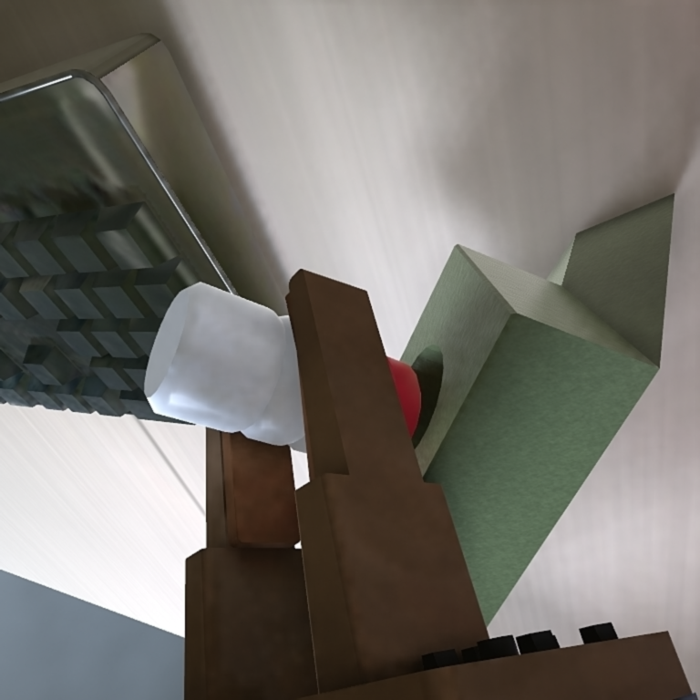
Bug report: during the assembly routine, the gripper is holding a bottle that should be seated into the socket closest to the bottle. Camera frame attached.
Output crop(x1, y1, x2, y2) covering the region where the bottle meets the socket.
crop(120, 230, 510, 620)
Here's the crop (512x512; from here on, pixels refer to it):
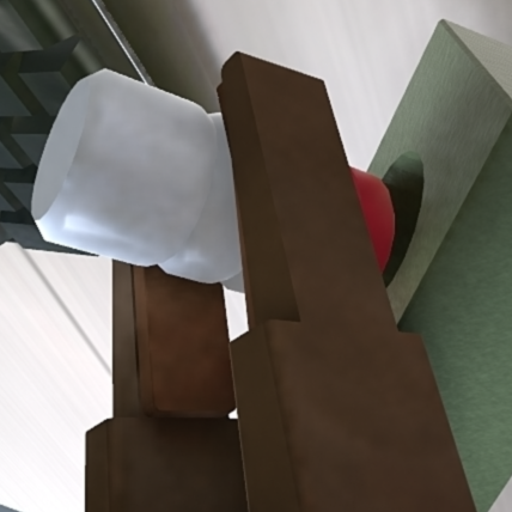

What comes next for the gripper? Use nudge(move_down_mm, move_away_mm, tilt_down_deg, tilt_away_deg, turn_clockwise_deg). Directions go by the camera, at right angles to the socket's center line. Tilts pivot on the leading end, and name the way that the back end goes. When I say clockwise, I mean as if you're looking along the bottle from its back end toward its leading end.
nudge(-4.0, -0.1, 0, 17, 0)

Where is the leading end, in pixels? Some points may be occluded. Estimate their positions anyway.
(352, 243)

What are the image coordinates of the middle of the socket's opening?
(386, 226)

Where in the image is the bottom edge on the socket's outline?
(360, 303)

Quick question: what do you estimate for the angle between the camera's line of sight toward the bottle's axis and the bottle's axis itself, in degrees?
57°

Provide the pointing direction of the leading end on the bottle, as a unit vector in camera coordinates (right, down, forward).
[0.83, 0.31, 0.46]

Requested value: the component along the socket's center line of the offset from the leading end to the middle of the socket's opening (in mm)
4.0 mm

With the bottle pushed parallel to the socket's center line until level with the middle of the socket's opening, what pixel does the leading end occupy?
(377, 252)
